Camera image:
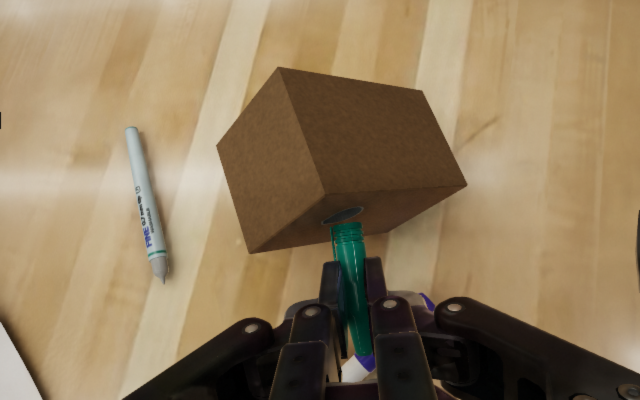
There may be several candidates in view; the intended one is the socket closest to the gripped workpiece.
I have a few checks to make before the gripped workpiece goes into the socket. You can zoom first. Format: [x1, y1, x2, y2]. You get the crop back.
[270, 140, 470, 340]
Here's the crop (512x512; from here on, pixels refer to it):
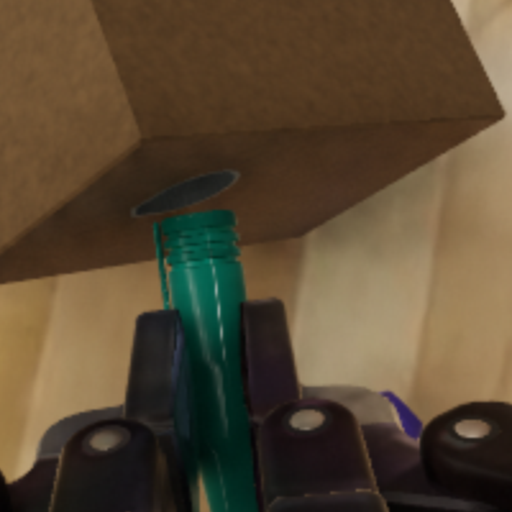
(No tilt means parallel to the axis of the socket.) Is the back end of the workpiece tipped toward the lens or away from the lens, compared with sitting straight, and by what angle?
Away from the lens, 9°
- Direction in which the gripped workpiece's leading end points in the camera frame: [-0.14, -0.98, 0.14]
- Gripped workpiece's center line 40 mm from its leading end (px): (230, 471)
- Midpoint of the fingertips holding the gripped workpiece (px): (217, 358)
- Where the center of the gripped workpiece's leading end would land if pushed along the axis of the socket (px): (185, 194)
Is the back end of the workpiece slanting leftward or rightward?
It slants leftward.
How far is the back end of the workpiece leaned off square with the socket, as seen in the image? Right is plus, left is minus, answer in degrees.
-12°
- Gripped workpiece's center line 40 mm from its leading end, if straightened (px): (286, 459)
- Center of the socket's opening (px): (185, 194)
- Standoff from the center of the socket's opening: 4 mm
